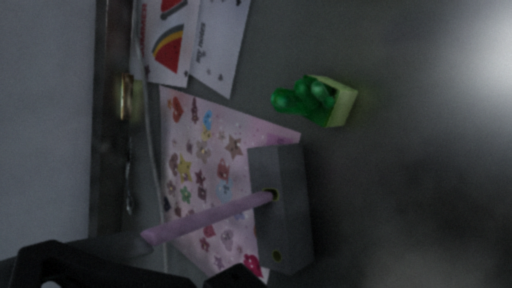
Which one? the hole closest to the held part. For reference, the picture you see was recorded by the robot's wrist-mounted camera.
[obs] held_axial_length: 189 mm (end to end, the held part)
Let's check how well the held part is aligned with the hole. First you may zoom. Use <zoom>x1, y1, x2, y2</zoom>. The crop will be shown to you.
<zoom>210, 150, 310, 250</zoom>
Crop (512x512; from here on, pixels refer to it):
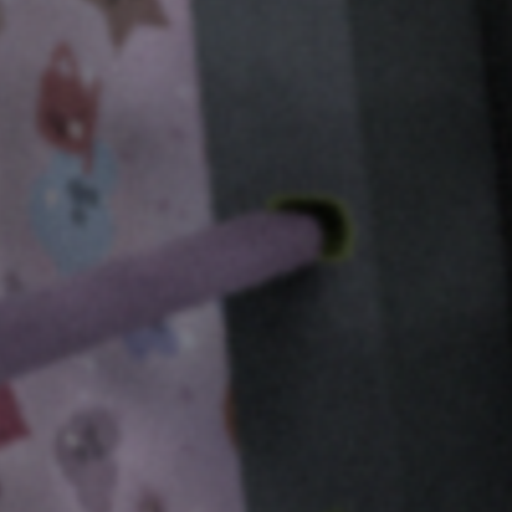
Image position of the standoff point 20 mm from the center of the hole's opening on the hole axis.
(218, 255)
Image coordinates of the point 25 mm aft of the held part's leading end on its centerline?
(187, 270)
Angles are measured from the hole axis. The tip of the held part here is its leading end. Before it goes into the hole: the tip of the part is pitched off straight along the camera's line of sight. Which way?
Away from the lens
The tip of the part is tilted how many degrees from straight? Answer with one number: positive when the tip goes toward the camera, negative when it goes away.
-5°
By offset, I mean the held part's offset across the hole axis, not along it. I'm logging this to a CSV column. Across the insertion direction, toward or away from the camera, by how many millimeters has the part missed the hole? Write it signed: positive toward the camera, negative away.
-2
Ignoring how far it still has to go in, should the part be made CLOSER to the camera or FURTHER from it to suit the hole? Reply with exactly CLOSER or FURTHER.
CLOSER
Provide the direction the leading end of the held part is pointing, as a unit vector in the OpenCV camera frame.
[0.63, -0.09, 0.77]
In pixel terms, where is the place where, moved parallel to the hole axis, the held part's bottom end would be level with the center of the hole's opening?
(300, 230)
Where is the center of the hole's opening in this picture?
(308, 227)
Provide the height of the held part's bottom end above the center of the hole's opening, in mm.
2
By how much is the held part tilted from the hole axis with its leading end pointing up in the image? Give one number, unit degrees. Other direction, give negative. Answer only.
1
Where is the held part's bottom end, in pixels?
(292, 233)
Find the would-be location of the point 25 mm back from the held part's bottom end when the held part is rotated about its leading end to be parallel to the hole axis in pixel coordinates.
(176, 268)
